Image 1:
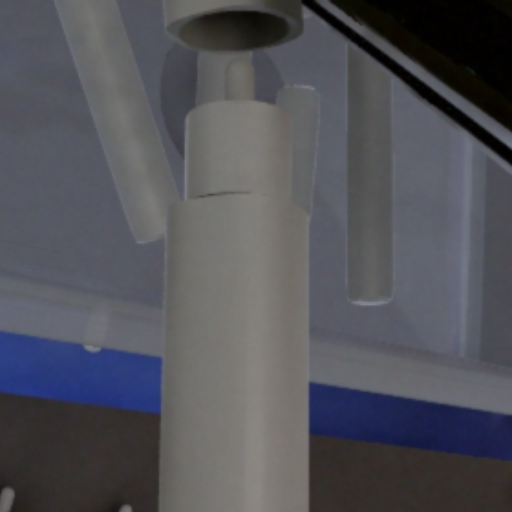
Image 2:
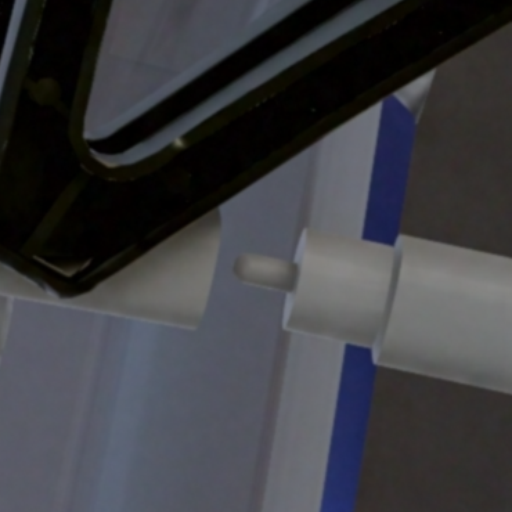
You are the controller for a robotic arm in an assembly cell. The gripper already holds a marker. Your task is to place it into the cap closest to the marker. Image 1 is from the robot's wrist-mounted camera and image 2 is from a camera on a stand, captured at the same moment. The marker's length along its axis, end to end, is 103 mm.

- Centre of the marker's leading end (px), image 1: [239, 59]
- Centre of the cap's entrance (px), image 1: [234, 31]
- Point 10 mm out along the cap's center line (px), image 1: [239, 131]
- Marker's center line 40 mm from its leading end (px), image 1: [234, 469]
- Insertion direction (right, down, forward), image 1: [-0.05, -1.00, 0.06]
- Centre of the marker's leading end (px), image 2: [232, 265]
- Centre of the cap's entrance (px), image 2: [203, 264]
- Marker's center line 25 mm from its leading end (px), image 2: [479, 318]
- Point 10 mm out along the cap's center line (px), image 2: [301, 281]
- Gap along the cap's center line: 2.9 mm
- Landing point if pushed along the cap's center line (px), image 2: [204, 260]
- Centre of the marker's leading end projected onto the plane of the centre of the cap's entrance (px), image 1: [238, 30]

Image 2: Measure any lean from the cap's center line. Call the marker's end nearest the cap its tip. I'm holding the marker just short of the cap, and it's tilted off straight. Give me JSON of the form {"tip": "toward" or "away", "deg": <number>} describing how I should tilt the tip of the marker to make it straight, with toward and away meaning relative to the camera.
{"tip": "toward", "deg": 6}

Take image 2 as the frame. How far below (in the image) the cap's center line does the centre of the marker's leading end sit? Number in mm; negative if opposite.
-0.4

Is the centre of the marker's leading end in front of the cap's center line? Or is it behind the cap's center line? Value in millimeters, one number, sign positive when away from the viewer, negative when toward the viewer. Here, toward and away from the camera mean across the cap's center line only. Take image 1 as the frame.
-0.2
